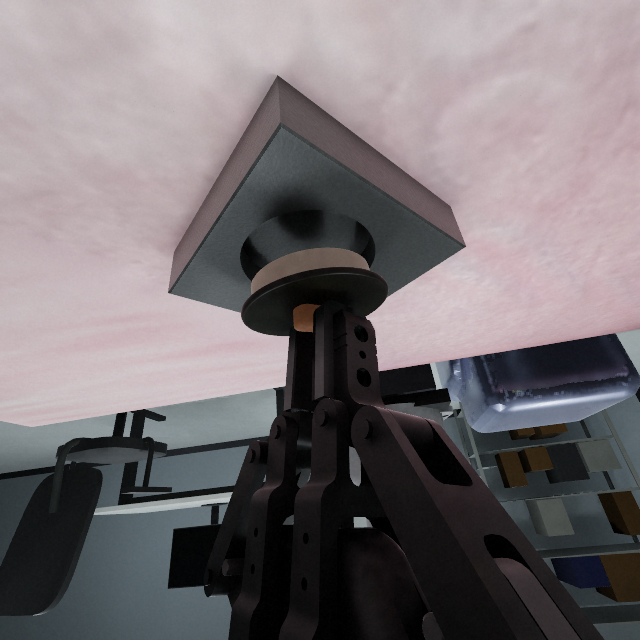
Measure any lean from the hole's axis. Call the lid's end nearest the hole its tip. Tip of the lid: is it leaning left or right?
Left.

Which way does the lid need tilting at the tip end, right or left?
Right

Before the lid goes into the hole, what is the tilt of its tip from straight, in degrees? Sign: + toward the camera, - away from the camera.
+9°

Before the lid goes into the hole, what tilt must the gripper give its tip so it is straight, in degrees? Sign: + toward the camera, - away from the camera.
-9°

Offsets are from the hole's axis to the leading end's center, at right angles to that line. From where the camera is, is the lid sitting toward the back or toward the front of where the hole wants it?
front

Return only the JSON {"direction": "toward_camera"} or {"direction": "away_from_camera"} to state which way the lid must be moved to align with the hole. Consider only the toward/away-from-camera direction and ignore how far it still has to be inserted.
{"direction": "away_from_camera"}
